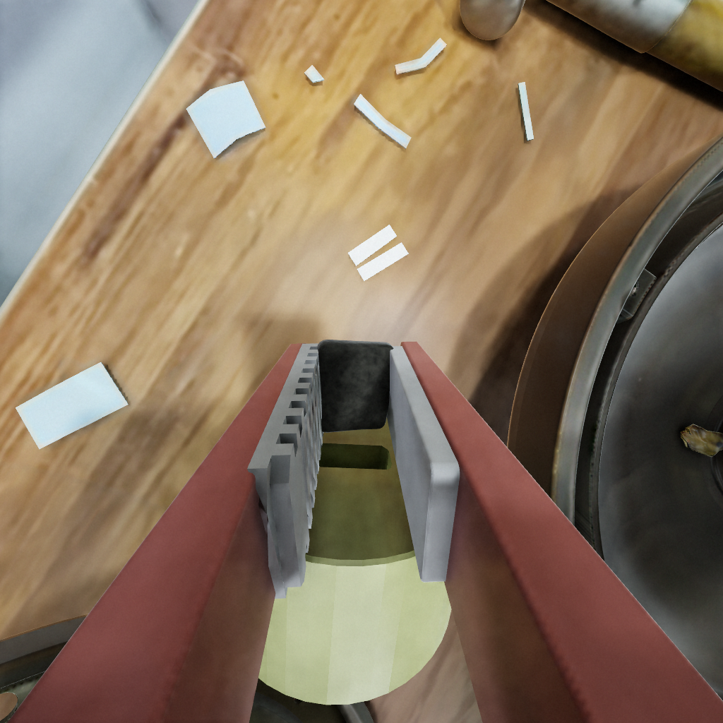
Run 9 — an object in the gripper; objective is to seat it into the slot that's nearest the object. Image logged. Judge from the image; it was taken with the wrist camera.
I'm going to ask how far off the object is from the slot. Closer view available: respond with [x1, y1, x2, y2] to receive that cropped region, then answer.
[280, 330, 480, 530]
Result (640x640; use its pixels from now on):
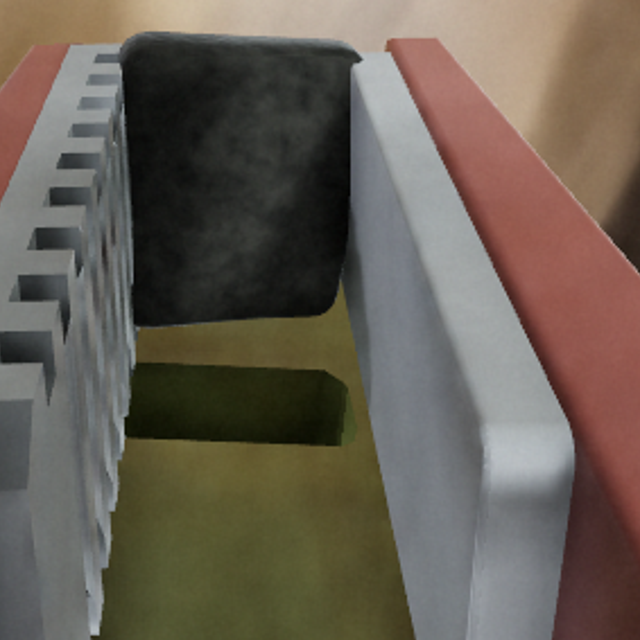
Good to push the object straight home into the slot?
No. Swing the object's back end 5° away from the viewer, pivoting on its leading end. Twist it 8° clockwise, as seen from its back end. Then slide it straight in.
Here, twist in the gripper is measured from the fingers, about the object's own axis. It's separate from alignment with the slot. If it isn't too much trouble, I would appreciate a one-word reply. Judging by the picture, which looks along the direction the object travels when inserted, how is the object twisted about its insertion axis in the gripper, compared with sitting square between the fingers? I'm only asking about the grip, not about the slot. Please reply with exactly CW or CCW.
CCW
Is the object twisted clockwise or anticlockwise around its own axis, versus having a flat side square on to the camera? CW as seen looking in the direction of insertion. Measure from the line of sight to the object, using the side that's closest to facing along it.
anticlockwise
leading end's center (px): (229, 315)
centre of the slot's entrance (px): (215, 400)
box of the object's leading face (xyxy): [122, 294, 333, 342]
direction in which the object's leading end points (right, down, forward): [-0.08, 0.93, 0.36]
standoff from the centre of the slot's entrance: 8.2 mm
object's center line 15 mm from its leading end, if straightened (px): (245, 122)
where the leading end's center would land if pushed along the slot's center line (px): (221, 413)
